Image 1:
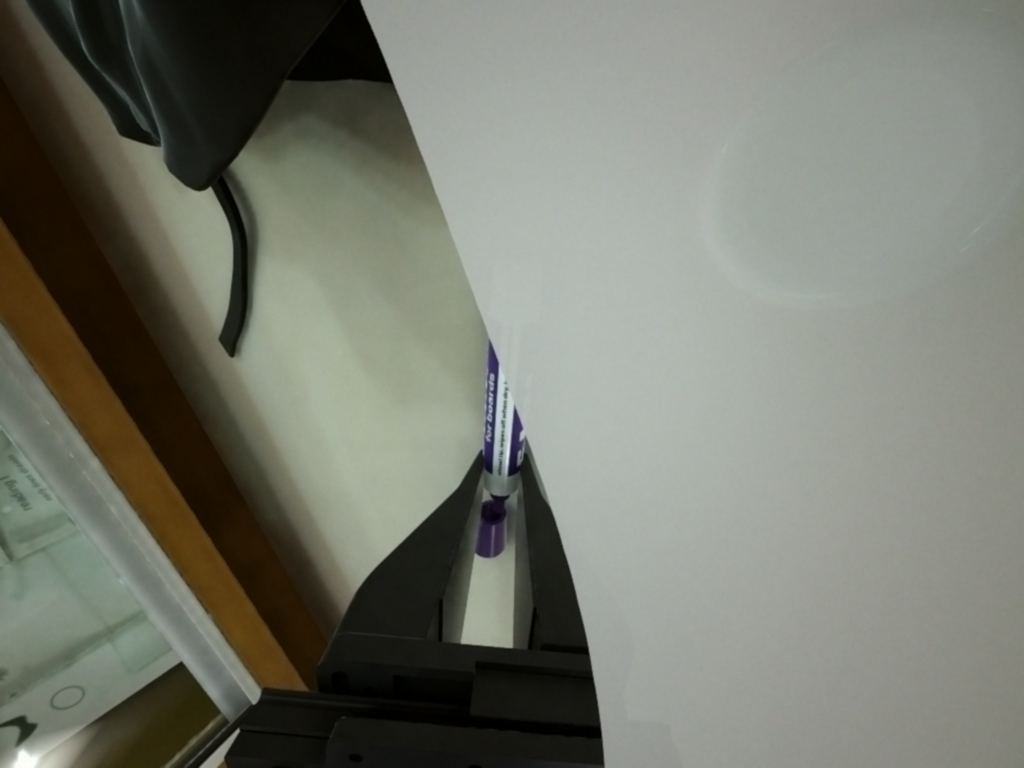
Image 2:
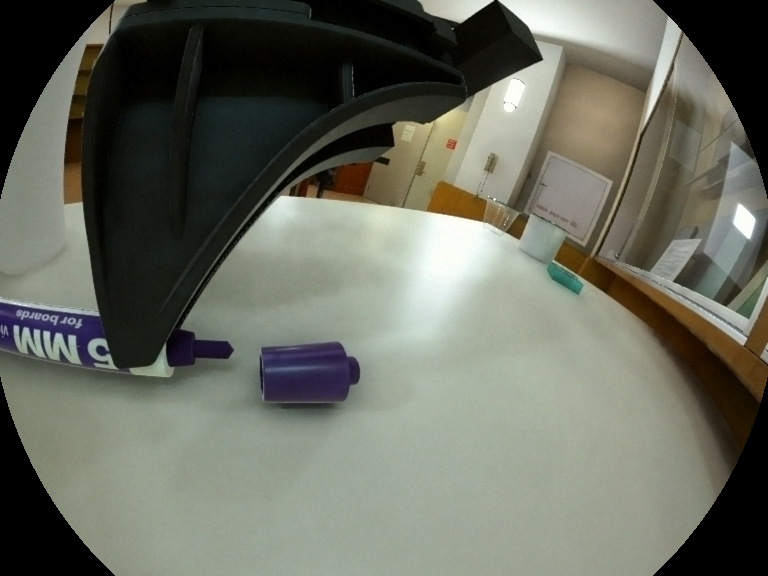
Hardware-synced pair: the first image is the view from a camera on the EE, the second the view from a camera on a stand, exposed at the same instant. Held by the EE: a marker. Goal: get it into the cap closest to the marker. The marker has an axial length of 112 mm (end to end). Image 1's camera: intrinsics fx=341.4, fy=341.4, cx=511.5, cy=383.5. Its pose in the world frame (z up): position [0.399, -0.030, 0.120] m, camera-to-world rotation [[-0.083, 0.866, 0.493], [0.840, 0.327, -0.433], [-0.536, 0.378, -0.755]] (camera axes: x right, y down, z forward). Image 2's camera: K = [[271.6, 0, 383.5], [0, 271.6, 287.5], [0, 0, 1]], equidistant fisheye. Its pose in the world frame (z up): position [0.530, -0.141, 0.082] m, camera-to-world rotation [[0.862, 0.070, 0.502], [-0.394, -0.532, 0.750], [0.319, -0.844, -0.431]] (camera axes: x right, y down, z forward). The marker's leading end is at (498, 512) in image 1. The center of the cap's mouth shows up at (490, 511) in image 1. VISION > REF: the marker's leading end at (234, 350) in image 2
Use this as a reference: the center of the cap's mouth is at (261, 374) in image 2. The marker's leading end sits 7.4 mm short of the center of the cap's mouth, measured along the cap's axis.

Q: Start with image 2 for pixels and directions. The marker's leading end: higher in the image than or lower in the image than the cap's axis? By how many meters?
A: Higher, 0.0067 m

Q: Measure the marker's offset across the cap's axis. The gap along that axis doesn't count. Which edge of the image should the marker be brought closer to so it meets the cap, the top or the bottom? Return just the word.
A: bottom

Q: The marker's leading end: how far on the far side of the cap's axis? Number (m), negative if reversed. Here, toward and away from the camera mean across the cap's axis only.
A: 0.0018
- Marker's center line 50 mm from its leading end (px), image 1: (505, 424)
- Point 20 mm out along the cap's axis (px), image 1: (493, 482)
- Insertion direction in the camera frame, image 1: [-0.09, 0.87, 0.49]
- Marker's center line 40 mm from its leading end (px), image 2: (107, 341)
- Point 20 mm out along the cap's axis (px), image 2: (190, 373)
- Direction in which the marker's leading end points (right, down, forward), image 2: [0.86, 0.07, 0.51]
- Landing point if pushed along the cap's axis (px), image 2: (259, 350)
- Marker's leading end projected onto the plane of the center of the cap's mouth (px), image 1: (497, 522)

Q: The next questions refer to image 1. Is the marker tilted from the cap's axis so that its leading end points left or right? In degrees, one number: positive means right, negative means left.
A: 1

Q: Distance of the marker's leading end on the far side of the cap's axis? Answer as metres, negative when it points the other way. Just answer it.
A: -0.0059

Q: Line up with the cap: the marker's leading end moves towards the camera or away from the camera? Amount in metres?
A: Away, 0.0059 m
